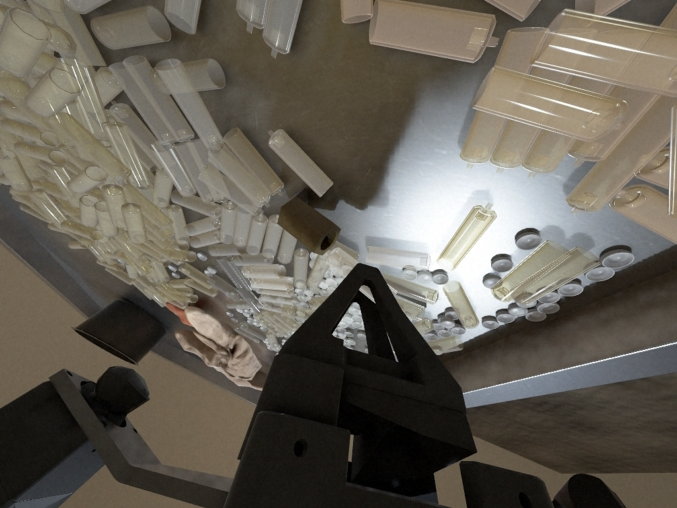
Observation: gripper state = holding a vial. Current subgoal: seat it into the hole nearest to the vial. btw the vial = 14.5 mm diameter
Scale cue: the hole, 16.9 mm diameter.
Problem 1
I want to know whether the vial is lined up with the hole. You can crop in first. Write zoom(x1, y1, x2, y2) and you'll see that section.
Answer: zoom(280, 210, 380, 310)
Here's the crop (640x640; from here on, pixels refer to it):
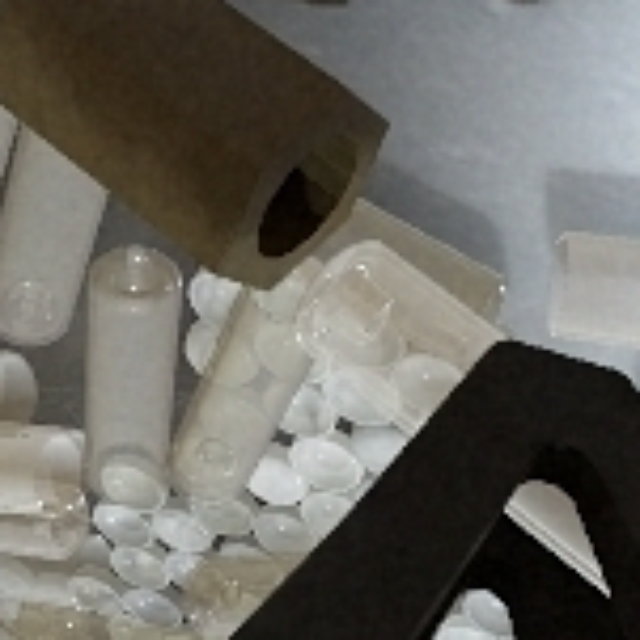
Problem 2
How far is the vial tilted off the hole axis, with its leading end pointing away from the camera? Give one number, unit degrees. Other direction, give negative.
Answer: 0
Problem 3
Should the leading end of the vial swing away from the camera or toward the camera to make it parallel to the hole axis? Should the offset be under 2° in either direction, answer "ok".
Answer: ok
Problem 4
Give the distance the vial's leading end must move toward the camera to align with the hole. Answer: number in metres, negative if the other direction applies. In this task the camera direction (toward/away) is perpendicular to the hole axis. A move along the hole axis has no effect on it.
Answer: -0.0021
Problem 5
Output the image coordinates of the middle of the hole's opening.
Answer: (308, 198)
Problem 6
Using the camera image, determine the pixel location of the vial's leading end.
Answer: (300, 264)
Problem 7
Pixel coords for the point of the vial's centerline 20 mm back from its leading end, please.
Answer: (440, 373)
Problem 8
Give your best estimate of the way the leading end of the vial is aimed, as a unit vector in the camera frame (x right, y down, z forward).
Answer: [-0.75, -0.58, 0.31]
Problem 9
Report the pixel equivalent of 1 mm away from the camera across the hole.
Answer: 3.5
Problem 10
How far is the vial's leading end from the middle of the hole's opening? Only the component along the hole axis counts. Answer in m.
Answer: 0.0049 m
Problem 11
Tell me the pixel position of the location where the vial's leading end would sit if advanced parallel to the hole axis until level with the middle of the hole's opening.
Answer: (268, 239)
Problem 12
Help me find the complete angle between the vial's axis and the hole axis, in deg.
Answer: 0°
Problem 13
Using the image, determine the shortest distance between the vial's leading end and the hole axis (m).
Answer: 0.0067 m
